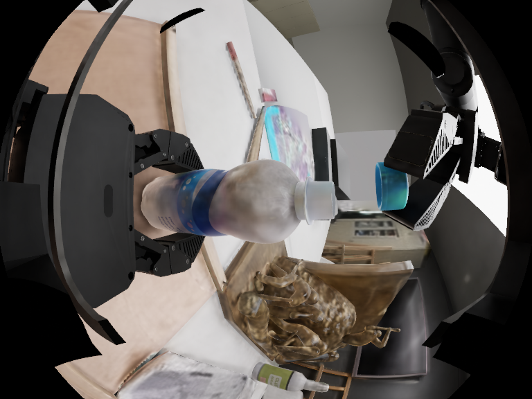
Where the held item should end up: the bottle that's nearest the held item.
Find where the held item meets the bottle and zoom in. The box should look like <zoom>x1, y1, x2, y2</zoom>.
<zoom>310, 120, 420, 230</zoom>
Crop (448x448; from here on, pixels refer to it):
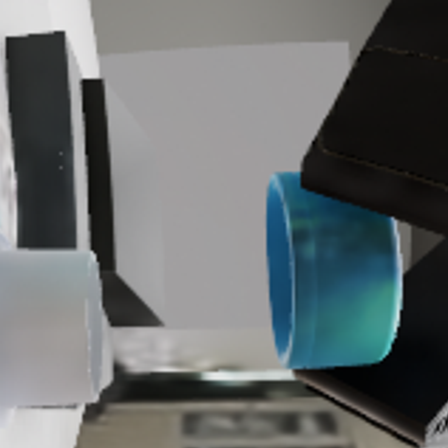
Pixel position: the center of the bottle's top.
(95, 326)
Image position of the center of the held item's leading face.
(279, 270)
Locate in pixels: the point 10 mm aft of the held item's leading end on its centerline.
(337, 268)
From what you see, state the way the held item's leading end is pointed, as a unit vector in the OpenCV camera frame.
[-0.89, 0.04, 0.45]
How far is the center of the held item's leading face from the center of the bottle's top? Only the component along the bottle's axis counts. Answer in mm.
31 mm
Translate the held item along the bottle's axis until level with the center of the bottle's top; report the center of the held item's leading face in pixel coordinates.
(94, 276)
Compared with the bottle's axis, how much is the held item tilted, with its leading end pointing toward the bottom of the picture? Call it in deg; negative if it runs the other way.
1
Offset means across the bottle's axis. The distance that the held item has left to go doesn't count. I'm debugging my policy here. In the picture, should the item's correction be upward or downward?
Downward
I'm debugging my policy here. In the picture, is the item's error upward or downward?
Upward
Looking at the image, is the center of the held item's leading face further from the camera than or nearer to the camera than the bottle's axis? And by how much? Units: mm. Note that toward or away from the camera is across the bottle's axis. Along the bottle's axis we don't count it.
Hard to tell from this view: probably between 10 mm nearer and 9 mm further. I'd look again from closer, or from another side.
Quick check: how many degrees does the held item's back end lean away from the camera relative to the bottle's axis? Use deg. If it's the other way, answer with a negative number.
0
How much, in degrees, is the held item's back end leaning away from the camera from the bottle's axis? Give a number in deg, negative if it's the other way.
0
